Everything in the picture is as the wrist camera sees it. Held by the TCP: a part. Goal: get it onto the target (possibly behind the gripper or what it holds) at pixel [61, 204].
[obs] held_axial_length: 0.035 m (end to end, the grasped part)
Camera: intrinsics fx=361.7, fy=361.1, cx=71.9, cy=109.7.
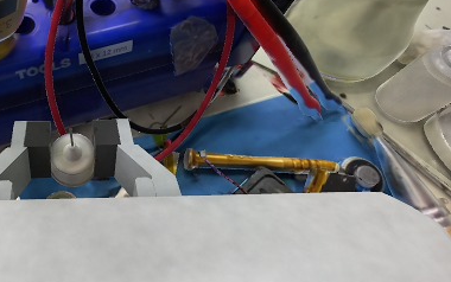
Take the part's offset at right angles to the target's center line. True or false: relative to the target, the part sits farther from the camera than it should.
True

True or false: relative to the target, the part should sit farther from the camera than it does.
False

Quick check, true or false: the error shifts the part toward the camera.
False

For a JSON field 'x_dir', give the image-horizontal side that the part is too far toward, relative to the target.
right

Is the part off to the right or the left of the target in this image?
The right
